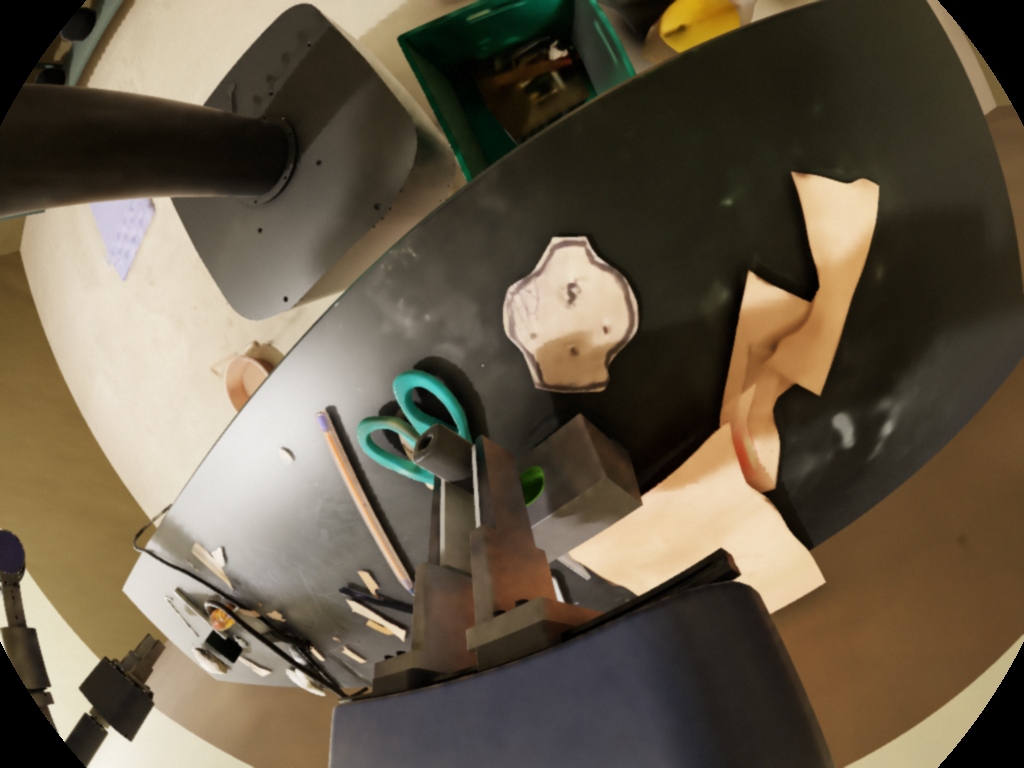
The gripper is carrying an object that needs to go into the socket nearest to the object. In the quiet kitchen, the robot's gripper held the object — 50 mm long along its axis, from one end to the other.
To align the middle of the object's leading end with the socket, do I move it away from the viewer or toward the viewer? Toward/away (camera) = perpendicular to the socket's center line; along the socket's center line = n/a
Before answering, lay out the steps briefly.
Leading end at x=506, y=489, socket at x=526, y=487
Gap along the axis ≈ 3.8 mm
Pushed straight in, it lands at x=512, y=492
Its miss has a component of 9.2 px away from the viewer
Scale that way ≈ 1.32 px/mm
Offset = 9.2 / 1.32 = 7.0 mm
So: toward
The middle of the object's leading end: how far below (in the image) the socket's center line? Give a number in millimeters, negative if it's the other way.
5.3
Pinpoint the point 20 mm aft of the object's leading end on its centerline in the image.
x=476, y=471
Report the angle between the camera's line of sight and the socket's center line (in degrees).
51
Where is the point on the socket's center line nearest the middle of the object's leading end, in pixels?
x=520, y=484
